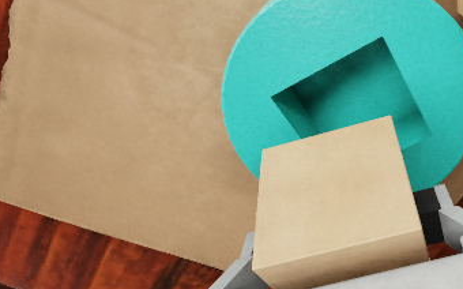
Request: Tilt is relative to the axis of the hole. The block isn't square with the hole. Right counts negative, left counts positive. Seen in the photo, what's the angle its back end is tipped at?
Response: -4°
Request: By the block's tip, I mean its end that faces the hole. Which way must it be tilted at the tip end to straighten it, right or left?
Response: right
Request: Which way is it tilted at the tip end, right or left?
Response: left
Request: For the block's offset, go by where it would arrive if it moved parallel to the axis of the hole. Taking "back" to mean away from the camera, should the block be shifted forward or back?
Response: forward
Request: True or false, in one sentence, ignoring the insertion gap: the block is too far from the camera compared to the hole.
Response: True, it is too far from the camera.
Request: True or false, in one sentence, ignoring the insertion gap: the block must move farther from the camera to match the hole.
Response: False, it must not move farther from the camera.
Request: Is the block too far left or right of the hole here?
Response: left
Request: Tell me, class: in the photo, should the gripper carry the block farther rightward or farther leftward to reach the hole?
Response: It should carry it farther rightward.
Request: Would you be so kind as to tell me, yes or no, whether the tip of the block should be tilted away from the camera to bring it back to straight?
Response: Yes
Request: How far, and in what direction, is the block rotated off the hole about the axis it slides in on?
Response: 13 degrees clockwise
